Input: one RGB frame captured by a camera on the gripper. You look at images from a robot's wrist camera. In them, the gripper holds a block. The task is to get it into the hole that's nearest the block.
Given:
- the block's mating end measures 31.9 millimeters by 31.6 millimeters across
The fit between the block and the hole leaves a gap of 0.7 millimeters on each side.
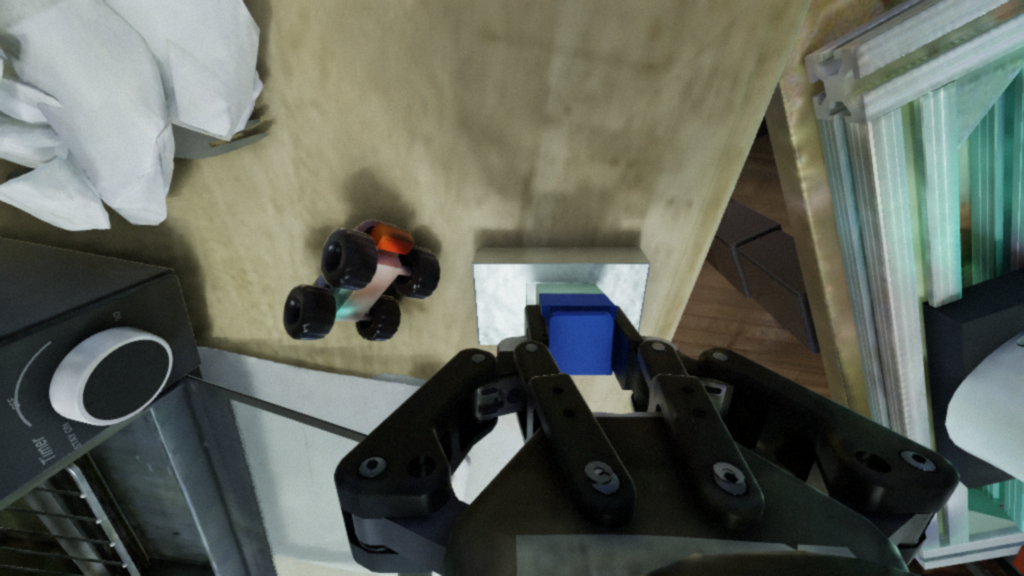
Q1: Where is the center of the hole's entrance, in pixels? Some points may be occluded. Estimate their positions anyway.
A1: (555, 308)
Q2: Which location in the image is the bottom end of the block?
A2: (564, 312)
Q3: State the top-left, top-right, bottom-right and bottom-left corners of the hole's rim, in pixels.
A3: (525, 281), (587, 282), (583, 333), (526, 333)
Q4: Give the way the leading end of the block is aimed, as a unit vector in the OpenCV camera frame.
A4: [-0.01, -0.23, 0.97]
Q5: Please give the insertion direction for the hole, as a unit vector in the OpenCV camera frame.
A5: [0.05, -0.46, 0.88]
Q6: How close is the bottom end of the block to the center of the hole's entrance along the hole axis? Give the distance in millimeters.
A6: 7.5 mm
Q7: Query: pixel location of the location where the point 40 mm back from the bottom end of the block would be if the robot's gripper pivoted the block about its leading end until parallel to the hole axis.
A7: (571, 360)
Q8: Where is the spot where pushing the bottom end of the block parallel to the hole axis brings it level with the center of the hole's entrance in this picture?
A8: (563, 305)
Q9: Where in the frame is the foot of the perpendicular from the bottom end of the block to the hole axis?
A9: (556, 315)
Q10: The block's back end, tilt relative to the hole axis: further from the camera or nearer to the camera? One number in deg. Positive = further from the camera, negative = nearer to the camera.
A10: -13
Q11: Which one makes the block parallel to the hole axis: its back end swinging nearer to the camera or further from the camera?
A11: further
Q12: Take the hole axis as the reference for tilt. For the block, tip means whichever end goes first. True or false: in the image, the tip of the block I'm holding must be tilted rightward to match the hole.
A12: True
